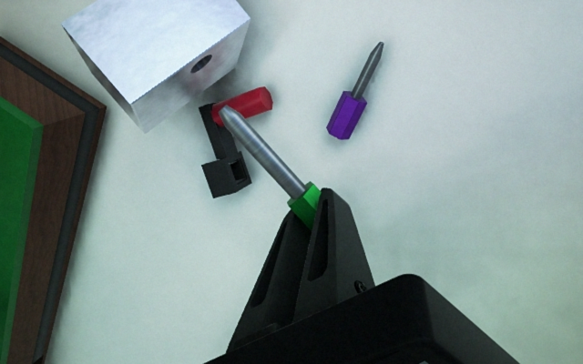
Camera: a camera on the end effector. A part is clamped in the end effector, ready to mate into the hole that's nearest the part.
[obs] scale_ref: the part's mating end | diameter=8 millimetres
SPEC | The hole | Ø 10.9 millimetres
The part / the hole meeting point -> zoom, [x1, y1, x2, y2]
[170, 40, 320, 190]
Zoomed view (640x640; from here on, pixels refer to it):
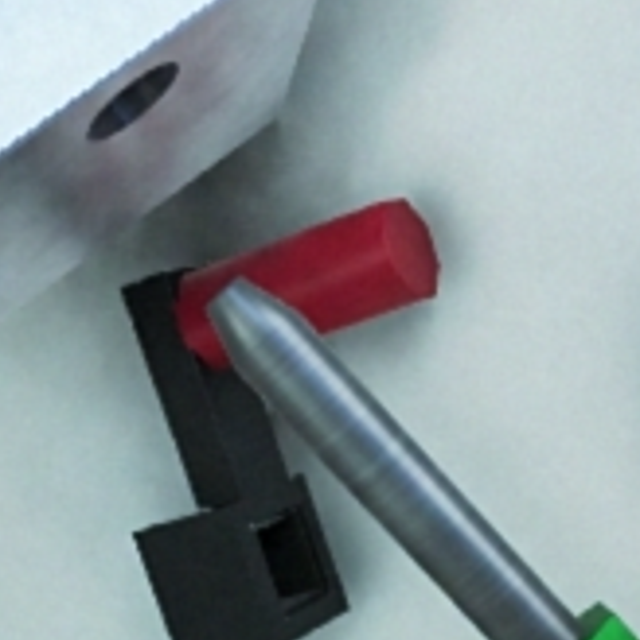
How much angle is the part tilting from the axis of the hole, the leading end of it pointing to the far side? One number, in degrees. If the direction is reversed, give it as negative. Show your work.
If it were straight, the part would be seen about 81° from end-on
It's seen about 87° from end-on
Its back end leans 87 - 81 = 6° to the far side, so its leading end points to the near side
Final answer: -6
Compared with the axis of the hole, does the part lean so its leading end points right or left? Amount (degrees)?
2° left
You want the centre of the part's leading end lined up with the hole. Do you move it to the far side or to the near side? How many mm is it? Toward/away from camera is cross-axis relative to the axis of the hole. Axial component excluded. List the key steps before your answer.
Leading end at [221, 291], hole at [132, 102]
Gap along the axis ≈ 18.7 mm
Pushed straight in, it lands at [89, 135]
Its miss has a component of 2.5 px to the near side
Scale that way ≈ 2.96 px/mm
Offset = 2.5 / 2.96 = 0.8 mm
Final answer: 0.8 mm to the far side
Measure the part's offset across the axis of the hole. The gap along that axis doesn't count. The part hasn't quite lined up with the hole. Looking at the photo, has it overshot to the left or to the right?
It has overshot to the left.
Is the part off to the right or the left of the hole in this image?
The left
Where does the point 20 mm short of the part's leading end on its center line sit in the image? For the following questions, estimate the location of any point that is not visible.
[367, 449]
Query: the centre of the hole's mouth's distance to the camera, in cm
17.3 cm
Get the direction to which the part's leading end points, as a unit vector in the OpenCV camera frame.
[-0.66, -0.73, -0.18]
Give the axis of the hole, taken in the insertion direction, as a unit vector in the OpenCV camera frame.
[-0.64, -0.76, -0.09]
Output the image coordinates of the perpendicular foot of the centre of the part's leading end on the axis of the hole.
[264, 258]
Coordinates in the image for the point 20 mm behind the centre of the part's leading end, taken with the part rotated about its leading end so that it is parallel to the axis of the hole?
[360, 456]
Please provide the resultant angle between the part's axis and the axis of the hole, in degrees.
6
